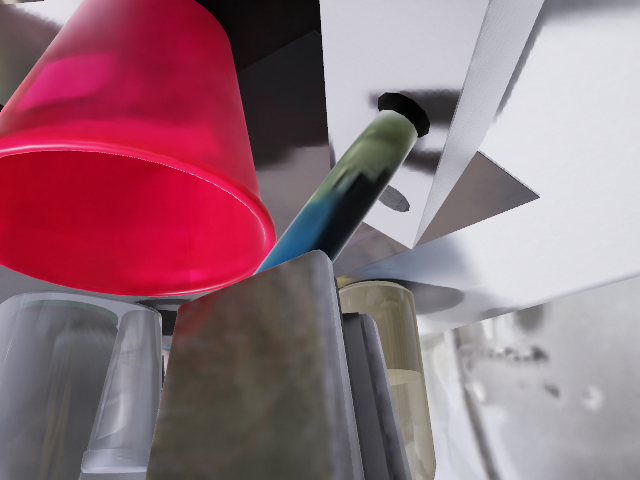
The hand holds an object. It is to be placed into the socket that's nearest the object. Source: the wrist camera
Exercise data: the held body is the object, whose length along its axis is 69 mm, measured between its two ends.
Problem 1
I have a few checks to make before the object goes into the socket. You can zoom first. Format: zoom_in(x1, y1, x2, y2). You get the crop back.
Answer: zoom_in(280, 40, 550, 310)
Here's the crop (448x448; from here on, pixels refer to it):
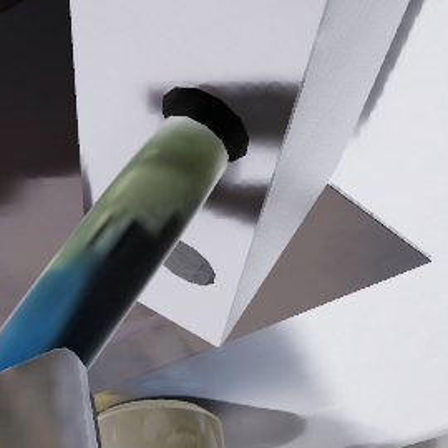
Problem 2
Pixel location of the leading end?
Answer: (194, 144)
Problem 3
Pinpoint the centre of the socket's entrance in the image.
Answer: (204, 125)
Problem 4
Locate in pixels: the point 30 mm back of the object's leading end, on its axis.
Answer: (55, 333)
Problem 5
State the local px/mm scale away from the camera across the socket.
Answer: 4.6
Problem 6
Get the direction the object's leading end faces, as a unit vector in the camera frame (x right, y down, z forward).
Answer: [0.56, -0.77, 0.31]
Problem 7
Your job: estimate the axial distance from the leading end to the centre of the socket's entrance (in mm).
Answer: 7 mm
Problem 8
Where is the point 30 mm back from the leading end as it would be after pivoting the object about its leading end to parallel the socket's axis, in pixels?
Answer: (54, 334)
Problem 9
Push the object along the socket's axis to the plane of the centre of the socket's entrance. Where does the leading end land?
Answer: (221, 107)
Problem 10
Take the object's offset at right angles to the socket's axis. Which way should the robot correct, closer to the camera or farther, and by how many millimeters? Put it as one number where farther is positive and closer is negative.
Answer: +5 mm
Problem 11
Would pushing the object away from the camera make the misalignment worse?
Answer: No
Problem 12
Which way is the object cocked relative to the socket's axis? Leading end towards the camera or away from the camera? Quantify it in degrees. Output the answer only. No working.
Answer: away, 0.5°
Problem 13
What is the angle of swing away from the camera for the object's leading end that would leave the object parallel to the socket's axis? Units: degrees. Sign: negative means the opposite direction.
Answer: -0.5
